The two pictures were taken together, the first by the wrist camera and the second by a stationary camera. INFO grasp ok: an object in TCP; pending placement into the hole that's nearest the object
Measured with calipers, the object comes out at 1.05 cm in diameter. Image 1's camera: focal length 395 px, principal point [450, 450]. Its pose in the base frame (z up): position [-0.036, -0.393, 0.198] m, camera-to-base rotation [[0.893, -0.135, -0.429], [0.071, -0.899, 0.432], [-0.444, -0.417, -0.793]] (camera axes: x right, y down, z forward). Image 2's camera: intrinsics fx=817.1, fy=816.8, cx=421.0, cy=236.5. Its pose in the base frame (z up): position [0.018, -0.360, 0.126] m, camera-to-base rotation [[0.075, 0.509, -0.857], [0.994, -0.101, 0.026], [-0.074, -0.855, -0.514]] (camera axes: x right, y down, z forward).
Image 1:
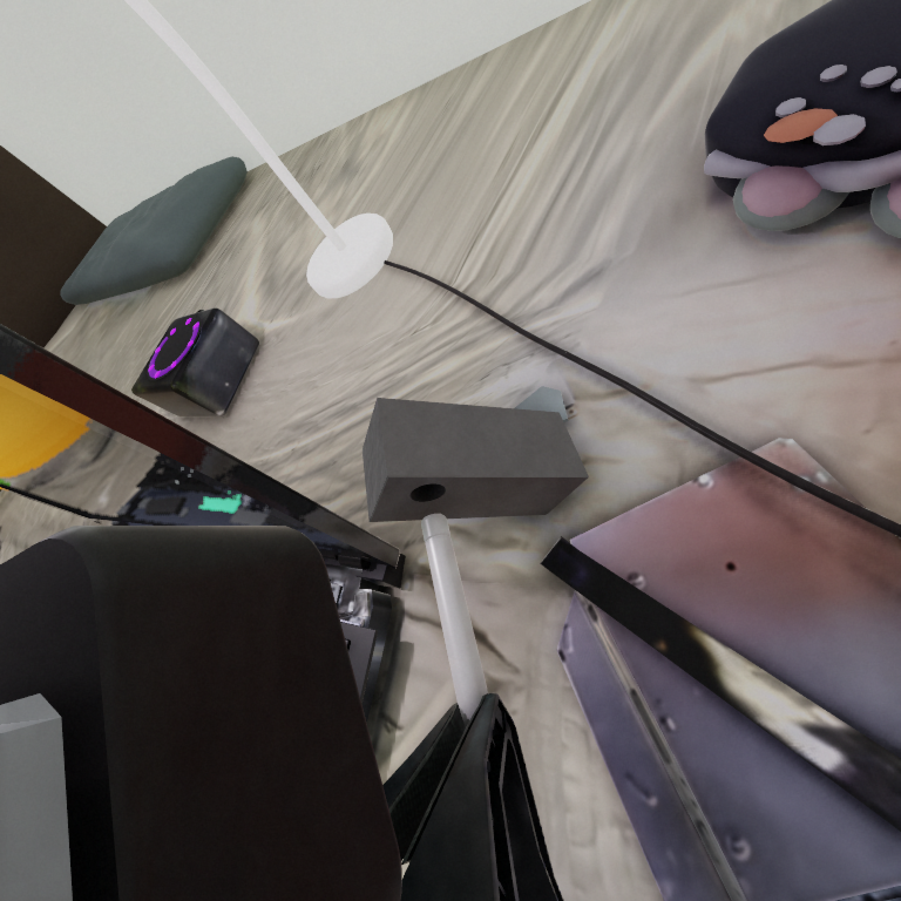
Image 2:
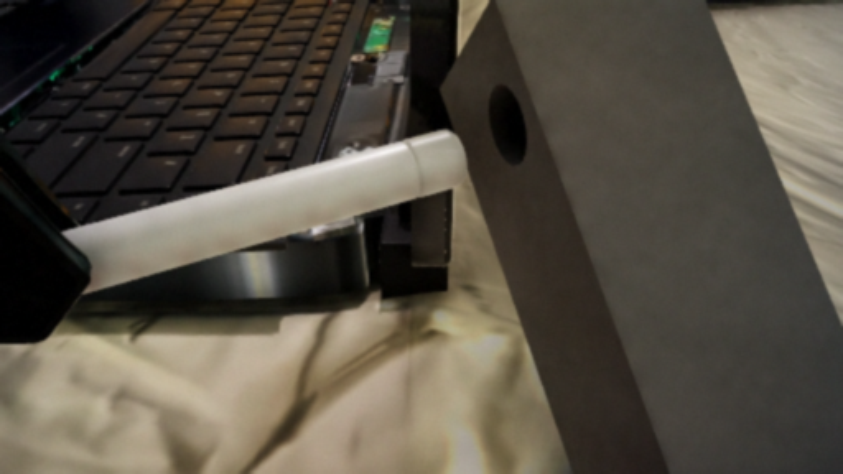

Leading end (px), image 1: [433, 517]
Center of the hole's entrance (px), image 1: [428, 493]
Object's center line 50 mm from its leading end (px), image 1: [462, 651]
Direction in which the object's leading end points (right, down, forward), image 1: [-0.22, -0.82, 0.52]
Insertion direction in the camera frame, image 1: [-0.20, -0.82, 0.54]
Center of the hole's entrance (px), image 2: [507, 125]
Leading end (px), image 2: [458, 155]
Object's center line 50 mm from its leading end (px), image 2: [179, 233]
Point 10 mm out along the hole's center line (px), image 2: [455, 137]
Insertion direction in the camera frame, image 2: [0.93, -0.25, 0.28]
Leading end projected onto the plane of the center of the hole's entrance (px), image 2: [502, 145]
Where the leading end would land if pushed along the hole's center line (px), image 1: [429, 498]
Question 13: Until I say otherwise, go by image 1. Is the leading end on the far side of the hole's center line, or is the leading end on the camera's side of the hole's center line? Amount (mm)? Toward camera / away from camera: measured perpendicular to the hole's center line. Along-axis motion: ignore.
Far side, 5 mm
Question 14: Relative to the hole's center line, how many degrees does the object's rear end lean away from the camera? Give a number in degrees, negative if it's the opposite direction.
1
